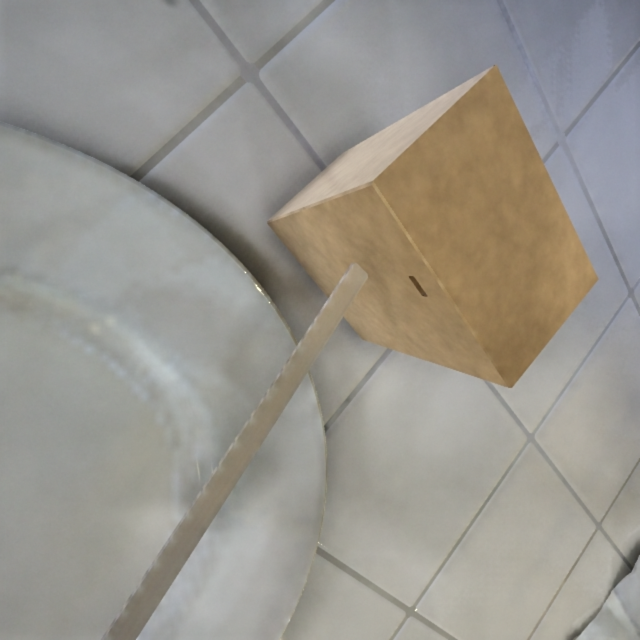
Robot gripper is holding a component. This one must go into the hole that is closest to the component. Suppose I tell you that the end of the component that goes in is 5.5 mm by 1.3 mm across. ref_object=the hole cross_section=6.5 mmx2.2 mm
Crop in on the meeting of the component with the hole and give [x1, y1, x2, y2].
[240, 190, 460, 410]
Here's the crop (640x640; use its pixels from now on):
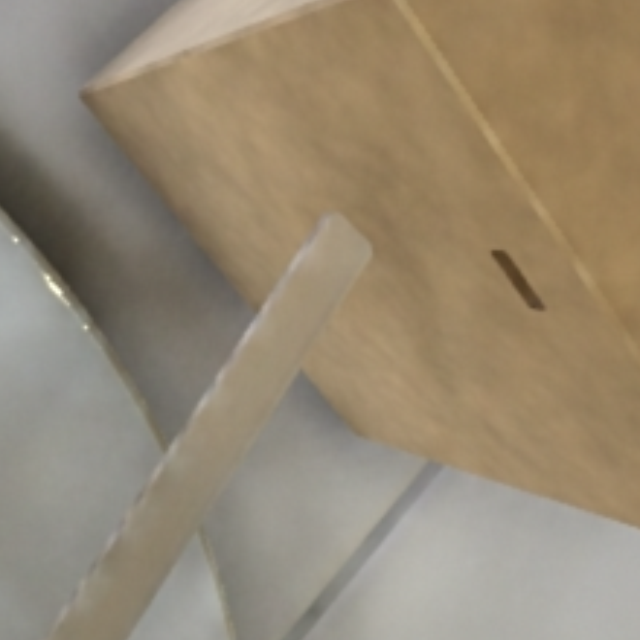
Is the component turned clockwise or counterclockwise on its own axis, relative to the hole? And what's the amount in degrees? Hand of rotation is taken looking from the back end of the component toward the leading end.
counterclockwise, 1°
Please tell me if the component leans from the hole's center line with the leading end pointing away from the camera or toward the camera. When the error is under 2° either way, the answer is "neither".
away
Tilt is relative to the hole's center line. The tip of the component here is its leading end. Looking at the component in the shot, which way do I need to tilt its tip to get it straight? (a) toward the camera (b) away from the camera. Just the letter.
a
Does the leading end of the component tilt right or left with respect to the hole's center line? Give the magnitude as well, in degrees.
left, 11°
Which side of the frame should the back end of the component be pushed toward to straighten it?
Left
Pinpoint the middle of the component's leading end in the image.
[351, 230]
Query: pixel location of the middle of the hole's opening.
[518, 280]
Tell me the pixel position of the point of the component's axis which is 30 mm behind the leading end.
[146, 539]
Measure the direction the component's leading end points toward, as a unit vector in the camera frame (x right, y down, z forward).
[0.53, -0.79, 0.31]
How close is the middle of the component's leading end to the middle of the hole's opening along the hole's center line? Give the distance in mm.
6 mm
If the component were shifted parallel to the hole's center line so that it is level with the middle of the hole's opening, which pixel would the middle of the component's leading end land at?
[399, 182]
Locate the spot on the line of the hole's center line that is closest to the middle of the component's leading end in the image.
[470, 331]
